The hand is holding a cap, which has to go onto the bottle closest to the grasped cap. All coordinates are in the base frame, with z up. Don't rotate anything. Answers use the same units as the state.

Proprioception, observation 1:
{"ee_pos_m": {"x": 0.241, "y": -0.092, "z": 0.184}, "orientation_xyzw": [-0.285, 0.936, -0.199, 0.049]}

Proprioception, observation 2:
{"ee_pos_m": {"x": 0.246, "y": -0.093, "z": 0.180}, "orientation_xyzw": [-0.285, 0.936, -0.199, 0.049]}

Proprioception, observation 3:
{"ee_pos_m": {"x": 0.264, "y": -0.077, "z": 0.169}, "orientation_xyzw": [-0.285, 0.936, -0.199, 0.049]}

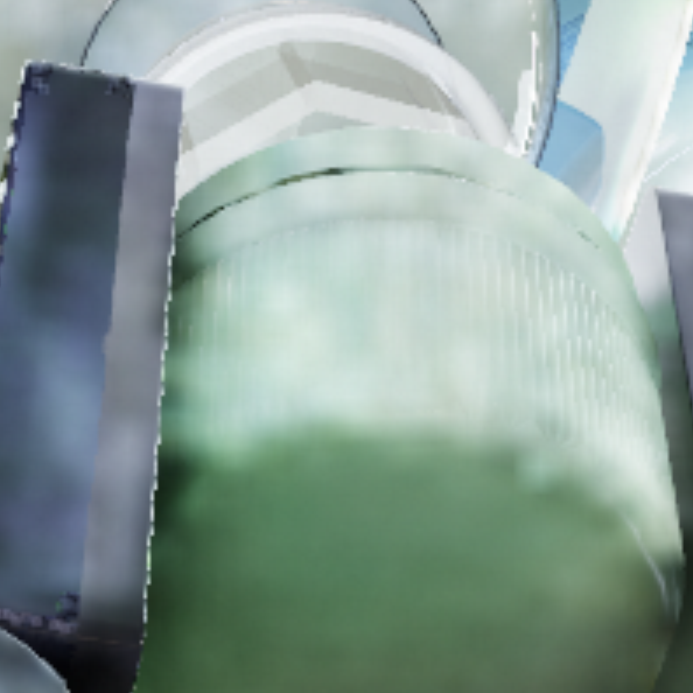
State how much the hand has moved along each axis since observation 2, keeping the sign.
{"x": 0.018, "y": 0.016, "z": -0.011}
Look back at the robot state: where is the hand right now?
{"x": 0.264, "y": -0.077, "z": 0.169}
